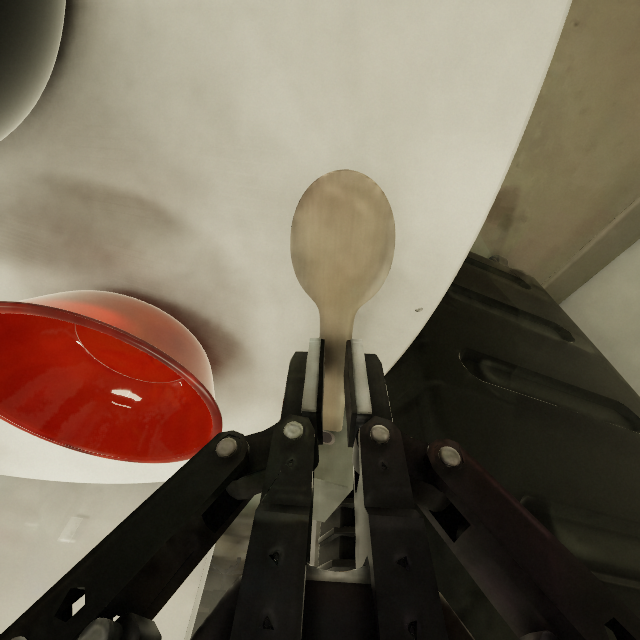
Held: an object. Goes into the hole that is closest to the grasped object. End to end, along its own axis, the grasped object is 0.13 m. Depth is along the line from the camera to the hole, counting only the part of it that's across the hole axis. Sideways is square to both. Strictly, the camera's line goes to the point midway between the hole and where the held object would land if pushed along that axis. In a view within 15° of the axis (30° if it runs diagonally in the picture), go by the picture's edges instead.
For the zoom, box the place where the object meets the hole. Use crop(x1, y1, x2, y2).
crop(280, 360, 380, 460)
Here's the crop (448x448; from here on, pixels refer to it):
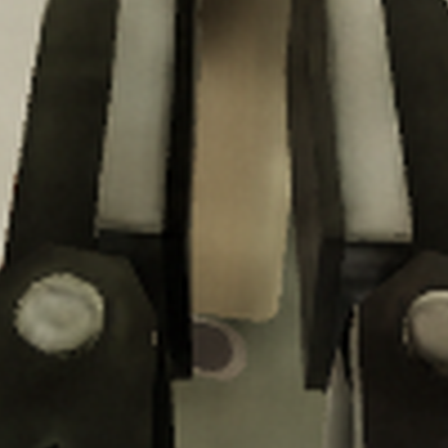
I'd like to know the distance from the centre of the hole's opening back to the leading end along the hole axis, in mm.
2.0 mm
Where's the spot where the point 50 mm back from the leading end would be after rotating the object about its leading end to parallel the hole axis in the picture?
(354,52)
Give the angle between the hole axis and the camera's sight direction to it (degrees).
31°
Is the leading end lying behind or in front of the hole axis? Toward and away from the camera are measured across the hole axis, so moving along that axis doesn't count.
Behind
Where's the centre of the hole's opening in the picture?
(173,338)
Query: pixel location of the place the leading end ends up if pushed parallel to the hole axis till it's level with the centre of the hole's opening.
(217,311)
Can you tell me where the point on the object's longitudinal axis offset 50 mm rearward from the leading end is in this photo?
(238,32)
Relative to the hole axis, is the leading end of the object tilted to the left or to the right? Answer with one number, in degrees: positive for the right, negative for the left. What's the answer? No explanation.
13
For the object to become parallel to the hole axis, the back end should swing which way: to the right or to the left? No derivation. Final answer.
Right
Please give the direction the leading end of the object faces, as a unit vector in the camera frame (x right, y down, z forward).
[-0.01, 0.77, 0.63]
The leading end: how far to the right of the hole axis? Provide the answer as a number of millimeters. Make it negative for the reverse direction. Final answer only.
3.2
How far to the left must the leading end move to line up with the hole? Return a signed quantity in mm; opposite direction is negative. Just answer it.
3.2
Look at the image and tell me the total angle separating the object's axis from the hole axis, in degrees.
13°
